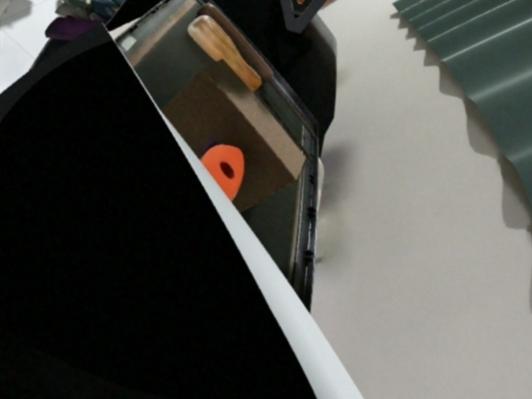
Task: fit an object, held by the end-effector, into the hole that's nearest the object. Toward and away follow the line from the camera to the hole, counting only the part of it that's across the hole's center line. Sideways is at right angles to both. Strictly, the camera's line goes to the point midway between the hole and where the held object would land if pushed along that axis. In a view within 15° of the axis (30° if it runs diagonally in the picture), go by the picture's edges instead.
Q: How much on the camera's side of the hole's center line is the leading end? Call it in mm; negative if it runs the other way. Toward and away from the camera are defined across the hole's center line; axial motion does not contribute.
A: 15

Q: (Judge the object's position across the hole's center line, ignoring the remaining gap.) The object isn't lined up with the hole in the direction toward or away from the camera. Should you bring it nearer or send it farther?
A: Farther

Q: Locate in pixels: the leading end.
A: (236, 154)

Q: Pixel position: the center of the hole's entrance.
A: (221, 163)

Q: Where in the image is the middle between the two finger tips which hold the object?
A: (110, 321)

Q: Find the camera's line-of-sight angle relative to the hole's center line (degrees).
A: 34°

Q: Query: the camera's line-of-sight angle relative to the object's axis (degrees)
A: 32°

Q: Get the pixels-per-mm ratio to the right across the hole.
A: 1.8

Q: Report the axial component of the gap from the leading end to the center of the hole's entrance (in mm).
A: 8 mm

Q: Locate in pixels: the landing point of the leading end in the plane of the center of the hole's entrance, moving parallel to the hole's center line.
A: (241, 148)

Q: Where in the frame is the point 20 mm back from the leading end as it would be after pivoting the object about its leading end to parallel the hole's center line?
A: (222, 171)
